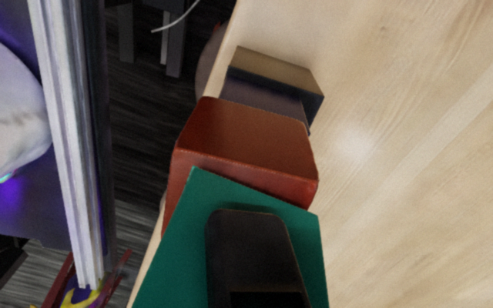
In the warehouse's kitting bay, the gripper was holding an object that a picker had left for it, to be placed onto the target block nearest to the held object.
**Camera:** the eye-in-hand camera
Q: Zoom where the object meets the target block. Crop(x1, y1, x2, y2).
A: crop(80, 48, 340, 308)
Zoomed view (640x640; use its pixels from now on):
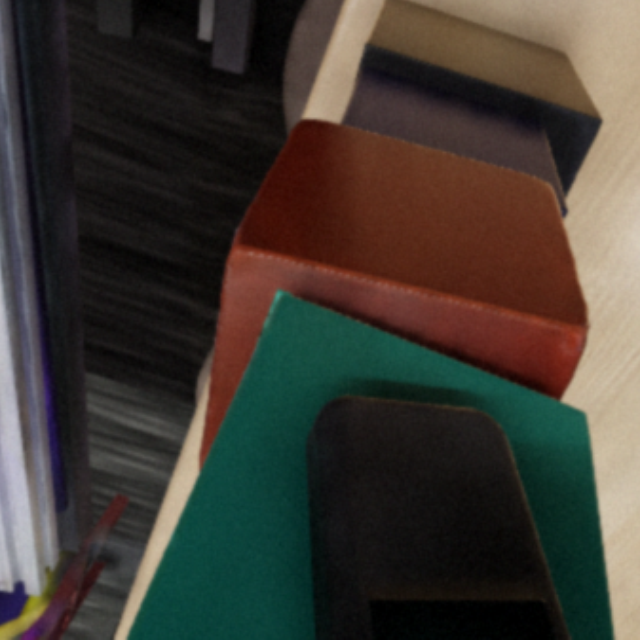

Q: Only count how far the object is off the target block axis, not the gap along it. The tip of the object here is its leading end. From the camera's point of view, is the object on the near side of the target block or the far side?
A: The far side.

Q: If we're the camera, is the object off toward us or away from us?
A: away from us

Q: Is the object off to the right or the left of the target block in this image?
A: The right

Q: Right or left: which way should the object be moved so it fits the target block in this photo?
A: left

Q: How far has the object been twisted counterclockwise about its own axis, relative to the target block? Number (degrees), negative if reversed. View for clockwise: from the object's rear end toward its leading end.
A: -8

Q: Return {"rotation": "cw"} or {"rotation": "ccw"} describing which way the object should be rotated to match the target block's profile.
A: {"rotation": "ccw"}

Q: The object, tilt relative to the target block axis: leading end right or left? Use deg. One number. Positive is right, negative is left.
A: 4

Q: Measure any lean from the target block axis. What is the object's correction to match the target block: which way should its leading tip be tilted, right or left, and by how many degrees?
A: Left, 4 degrees

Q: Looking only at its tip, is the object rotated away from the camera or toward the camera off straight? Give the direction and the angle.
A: Toward the camera, 4°

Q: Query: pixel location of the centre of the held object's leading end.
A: (375, 446)

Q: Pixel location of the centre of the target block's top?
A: (374, 420)

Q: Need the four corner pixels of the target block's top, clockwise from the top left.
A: (224, 242), (600, 334), (484, 550), (192, 489)

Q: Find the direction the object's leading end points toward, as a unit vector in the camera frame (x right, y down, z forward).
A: [0.13, -0.58, 0.81]

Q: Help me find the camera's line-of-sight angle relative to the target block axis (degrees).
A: 46

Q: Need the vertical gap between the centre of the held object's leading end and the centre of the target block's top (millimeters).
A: 3

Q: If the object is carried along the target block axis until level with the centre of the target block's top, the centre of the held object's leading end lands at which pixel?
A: (377, 432)
